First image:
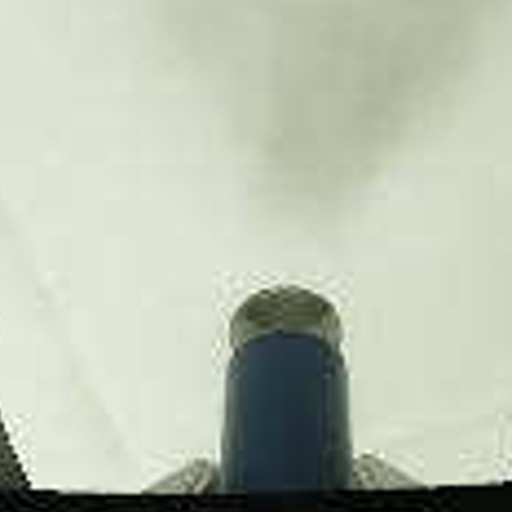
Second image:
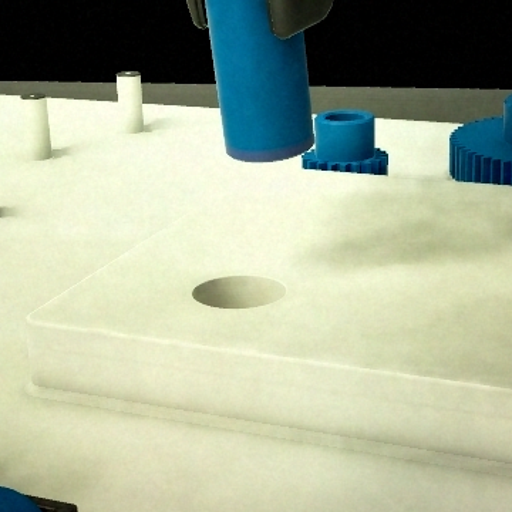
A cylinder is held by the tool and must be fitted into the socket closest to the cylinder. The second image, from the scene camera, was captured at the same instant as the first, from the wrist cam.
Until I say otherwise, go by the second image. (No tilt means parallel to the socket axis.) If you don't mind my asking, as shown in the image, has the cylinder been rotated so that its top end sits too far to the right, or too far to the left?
Its top end sits 5° too far to the left.
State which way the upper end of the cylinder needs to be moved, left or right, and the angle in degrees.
Right, 5 degrees
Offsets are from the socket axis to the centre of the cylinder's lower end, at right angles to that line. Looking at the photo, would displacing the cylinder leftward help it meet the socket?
Yes
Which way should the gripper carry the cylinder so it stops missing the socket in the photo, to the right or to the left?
It should carry it to the left.
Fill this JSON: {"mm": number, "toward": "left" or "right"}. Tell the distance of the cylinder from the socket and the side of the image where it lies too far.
{"mm": 7, "toward": "right"}
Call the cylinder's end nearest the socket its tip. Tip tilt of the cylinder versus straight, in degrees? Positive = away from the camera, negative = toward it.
+4°
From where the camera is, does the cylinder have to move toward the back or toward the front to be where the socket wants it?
front
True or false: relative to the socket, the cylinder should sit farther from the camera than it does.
False
